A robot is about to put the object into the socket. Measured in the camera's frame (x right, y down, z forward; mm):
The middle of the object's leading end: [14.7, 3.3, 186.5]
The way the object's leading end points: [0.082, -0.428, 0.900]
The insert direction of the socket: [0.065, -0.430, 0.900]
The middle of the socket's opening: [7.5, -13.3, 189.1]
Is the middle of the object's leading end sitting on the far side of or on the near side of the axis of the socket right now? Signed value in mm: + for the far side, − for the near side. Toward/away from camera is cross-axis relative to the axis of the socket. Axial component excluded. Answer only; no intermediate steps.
14

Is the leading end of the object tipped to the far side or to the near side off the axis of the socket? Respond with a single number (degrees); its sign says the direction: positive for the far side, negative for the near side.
0

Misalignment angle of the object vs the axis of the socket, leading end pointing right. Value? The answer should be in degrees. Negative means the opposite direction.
1

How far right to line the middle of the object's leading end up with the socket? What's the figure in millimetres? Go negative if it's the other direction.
-8
